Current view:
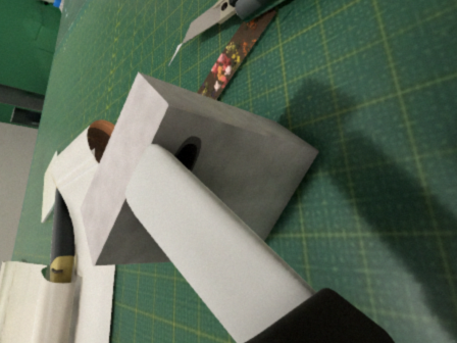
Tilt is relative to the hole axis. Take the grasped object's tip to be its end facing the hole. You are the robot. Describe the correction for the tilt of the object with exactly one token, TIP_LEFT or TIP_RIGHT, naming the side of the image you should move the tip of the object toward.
TIP_RIGHT
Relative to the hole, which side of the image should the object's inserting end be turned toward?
Right
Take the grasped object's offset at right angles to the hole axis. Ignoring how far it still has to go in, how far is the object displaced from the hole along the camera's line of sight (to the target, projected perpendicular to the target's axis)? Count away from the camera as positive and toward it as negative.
-13.3 mm
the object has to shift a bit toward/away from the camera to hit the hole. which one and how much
away, 13.3 mm
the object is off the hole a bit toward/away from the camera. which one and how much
toward, 13.3 mm
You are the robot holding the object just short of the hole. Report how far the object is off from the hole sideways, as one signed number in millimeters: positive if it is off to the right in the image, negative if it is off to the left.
-9.3 mm
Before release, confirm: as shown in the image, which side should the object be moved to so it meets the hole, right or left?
Right
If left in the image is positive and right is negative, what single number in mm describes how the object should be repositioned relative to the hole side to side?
-9.3 mm
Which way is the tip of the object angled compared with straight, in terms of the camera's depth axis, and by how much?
Toward the camera, 20°
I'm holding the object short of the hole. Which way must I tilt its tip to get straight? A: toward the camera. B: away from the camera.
B
